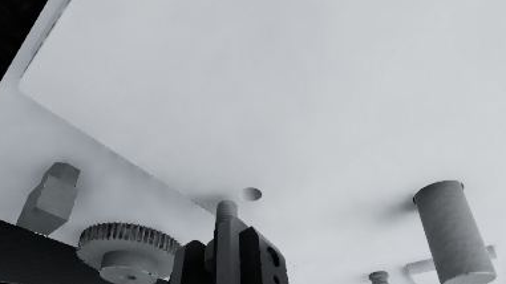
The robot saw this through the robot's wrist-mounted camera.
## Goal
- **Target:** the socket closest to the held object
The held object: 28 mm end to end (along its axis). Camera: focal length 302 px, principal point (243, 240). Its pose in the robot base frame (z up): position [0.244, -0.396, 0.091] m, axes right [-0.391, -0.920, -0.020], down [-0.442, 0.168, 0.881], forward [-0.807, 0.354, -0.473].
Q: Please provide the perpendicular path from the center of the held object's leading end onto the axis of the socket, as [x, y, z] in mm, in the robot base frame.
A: [-2.6, -8.4, 0.0]
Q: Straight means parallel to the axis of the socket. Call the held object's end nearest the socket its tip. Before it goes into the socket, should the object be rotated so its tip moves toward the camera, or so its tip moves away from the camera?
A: It should be rotated so its tip moves toward the camera.
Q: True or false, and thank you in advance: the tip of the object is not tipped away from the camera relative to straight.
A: False
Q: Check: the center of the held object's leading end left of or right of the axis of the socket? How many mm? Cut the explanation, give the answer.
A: 8.7 mm left
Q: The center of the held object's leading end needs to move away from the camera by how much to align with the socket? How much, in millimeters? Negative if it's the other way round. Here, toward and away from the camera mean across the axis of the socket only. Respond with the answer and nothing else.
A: -1.2
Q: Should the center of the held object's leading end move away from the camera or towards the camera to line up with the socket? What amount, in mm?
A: 1.2 mm towards
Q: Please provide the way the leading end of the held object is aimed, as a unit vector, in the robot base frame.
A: [-0.18, 0.07, -0.98]
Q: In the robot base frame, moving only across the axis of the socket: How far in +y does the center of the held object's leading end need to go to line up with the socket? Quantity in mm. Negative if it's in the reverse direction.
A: -8.4
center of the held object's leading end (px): (227, 207)
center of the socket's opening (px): (250, 194)
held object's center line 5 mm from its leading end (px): (226, 216)
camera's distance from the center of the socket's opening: 12.0 cm
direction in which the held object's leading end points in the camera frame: [0.03, -0.78, 0.63]
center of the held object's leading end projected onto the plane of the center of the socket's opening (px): (228, 195)
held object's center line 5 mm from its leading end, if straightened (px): (226, 218)
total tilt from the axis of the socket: 11°
